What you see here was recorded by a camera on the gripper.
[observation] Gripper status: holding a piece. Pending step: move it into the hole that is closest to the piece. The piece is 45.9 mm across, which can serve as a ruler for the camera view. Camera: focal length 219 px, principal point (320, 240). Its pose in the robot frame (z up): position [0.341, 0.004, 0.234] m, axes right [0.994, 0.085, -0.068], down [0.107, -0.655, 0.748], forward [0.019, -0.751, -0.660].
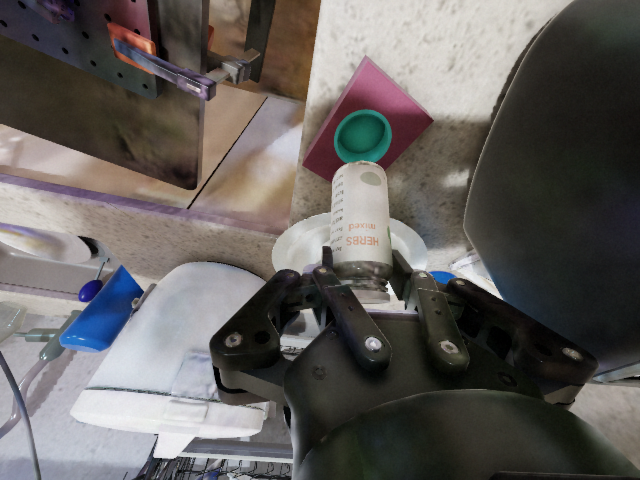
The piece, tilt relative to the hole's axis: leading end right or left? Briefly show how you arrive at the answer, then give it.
Leading end at (358, 176)
50 mm back along its center line: (359, 229)
If it were straight, that would be at (362, 215)
The difference has a component of 4.6 px left
At about 1.34 px/mm, that's 4.6 / 1.34 = 3.4 mm
Its rear end leans asin(3.4 / 50) = 4° that way, so its leading end points right
Final answer: right

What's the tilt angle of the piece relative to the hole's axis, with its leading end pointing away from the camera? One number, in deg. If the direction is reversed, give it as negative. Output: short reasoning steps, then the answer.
Leading end at (358, 176)
50 mm back along its center line: (359, 229)
If it were straight, that would be at (362, 215)
The difference has a component of 16.1 px farther from the camera
At about 0.95 px/mm, that's 16.1 / 0.95 = 16.9 mm
Its rear end leans asin(16.9 / 50) = 20° that way, so its leading end points closer to the camera
Final answer: -20

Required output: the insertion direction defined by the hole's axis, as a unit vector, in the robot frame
[0.00, 0.00, -1.00]

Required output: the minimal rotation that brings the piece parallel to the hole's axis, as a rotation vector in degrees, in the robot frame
[-20, -2, 0]

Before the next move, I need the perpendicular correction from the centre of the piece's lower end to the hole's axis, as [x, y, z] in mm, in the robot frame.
[1.8, 14.8, 0.0]

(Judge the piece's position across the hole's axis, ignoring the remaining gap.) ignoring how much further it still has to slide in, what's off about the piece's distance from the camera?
it's too far

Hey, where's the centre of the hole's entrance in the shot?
(362, 140)

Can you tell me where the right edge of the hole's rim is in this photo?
(388, 135)

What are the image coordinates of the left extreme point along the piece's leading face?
(334, 179)

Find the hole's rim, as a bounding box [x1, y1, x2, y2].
[337, 113, 388, 163]

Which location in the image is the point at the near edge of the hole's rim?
(359, 114)

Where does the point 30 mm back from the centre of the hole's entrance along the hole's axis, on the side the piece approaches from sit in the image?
(364, 156)

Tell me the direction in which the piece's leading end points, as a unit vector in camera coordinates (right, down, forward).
[0.05, -0.93, 0.36]

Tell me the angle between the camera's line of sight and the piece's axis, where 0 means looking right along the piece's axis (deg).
53

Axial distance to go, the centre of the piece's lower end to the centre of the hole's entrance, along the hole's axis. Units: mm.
37.9 mm

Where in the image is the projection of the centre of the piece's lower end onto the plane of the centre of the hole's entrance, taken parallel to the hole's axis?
(357, 155)
